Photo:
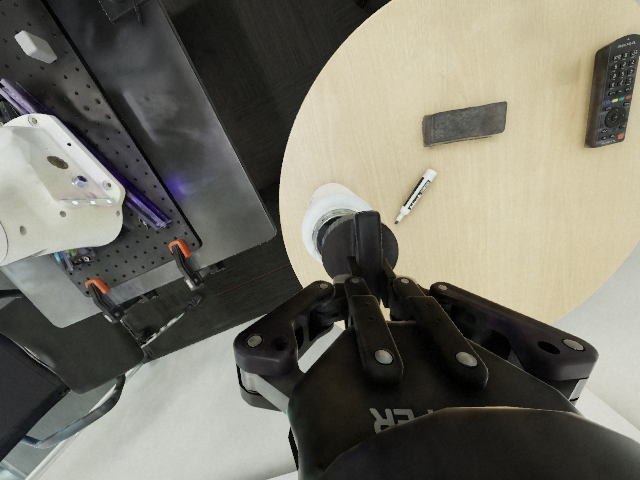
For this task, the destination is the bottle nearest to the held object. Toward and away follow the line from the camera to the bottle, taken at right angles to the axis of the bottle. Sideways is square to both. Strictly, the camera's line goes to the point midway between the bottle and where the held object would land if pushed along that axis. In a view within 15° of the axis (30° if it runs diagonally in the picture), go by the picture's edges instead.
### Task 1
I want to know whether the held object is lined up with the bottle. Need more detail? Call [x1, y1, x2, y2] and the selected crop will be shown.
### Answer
[310, 190, 430, 310]
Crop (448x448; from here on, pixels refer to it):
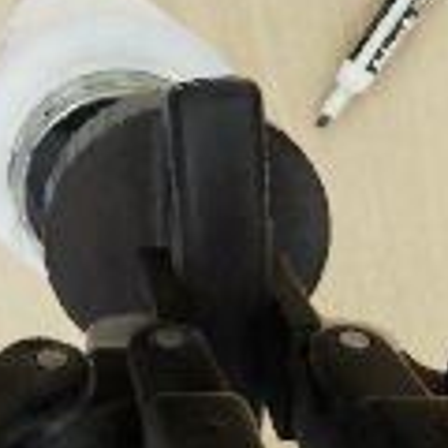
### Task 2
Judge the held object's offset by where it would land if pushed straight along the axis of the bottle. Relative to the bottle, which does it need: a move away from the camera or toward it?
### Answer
toward
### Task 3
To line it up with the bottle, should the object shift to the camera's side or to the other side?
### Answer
the camera's side
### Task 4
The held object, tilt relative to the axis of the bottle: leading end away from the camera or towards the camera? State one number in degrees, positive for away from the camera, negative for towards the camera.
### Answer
-1
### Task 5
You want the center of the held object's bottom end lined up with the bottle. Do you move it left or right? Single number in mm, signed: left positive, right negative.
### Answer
11.0
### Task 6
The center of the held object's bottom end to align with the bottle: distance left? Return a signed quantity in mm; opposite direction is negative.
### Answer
11.0
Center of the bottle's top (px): (121, 194)
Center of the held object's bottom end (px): (173, 212)
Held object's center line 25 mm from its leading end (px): (189, 250)
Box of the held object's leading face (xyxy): [42, 84, 304, 327]
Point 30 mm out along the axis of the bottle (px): (133, 234)
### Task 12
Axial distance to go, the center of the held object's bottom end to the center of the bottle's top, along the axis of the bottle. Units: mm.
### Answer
Can't tell exactly from this far: probably 5 to 28 mm. A closer look would help.
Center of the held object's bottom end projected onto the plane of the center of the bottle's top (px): (166, 196)
